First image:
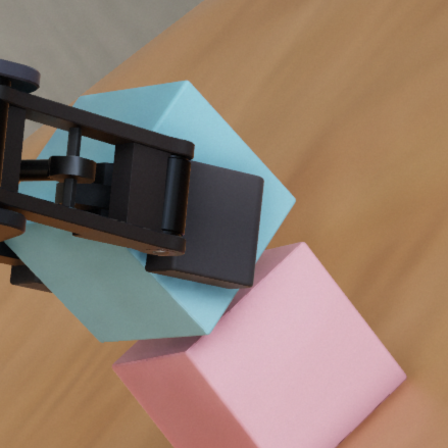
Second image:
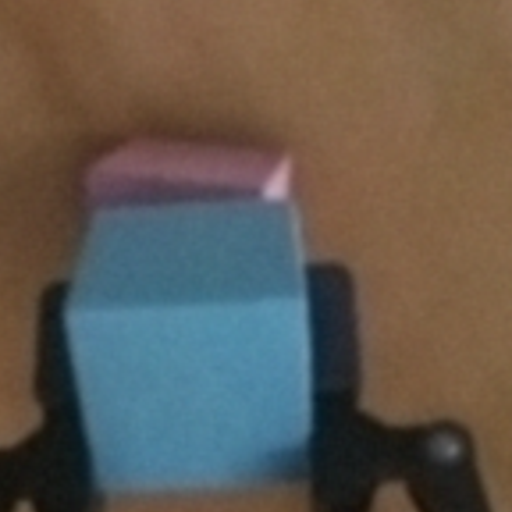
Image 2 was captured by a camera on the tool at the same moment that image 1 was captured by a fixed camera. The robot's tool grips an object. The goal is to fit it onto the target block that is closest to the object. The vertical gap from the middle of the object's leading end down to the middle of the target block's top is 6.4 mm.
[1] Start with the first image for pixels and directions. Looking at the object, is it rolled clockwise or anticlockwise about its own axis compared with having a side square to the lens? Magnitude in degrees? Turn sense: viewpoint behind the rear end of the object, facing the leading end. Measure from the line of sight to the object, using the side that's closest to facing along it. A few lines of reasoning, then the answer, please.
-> Across its leading end, its midline runs from (154, 340) to (242, 206)
Square to the camera, that would run from (133, 333) to (264, 211)
So it's rolled about 29° anticlockwise
=> Anticlockwise, 29°
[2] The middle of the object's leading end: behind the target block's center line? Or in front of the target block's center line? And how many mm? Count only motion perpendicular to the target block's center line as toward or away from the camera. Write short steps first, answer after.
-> The first image: leading end at (198, 272), target block at (205, 303)
The second image: leading end at (201, 288), target block at (168, 267)
Let g be the gap along the axis, d the offset away from the first image's camera, and s the offset to the right in the first image
s ≈ 2.2 mm
In the first image it looks 4.8 mm out along the axis: 0.98 g + 0.21 d = 4.8
In the second image it looks 6.1 mm across the axis (right is positive): -0.98 d - 0.18 s = 6.1
Solving: g = 6.3 mm, d = -6.6 mm
=> In front, 6.6 mm
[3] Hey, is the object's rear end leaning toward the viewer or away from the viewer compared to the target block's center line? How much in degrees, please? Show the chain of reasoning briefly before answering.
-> If it were straight, the object would be seen about 78° from end-on
It's seen about 64° from end-on
Its rear end leans 78 - 64 = 14° toward the viewer, so its leading end points away from the viewer
=> Toward, 14°
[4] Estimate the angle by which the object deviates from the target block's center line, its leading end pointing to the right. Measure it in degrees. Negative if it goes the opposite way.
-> 5
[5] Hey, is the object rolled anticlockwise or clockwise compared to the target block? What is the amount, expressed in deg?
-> Anticlockwise, 7°
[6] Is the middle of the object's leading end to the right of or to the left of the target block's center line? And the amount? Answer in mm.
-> Right, 2.2 mm
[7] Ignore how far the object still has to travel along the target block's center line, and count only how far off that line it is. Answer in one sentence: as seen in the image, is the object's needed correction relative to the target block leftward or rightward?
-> Its needed correction is leftward.
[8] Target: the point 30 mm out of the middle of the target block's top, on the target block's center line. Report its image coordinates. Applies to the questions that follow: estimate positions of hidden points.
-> (99, 165)
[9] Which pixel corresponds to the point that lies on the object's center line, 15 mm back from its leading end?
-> (143, 213)
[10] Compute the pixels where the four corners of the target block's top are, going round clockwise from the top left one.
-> (107, 366), (225, 257), (305, 238), (184, 352)
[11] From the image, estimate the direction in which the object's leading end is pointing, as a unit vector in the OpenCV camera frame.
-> [0.62, 0.66, 0.43]
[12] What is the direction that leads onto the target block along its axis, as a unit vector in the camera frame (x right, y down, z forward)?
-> [0.60, 0.78, 0.20]
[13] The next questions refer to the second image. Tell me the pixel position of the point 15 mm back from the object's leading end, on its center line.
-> (197, 341)
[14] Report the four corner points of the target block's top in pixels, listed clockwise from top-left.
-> (83, 167), (267, 187), (253, 364), (79, 338)
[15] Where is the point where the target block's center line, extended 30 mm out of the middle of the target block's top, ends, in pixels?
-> (114, 333)
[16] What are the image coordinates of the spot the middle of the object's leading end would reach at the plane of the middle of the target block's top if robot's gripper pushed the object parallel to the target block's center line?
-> (210, 276)
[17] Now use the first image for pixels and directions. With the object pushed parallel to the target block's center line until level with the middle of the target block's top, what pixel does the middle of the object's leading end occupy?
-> (221, 302)
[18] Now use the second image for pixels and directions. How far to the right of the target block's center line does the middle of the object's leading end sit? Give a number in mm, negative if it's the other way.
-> 6.9
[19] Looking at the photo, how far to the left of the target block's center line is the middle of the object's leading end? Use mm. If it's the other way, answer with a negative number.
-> -6.9
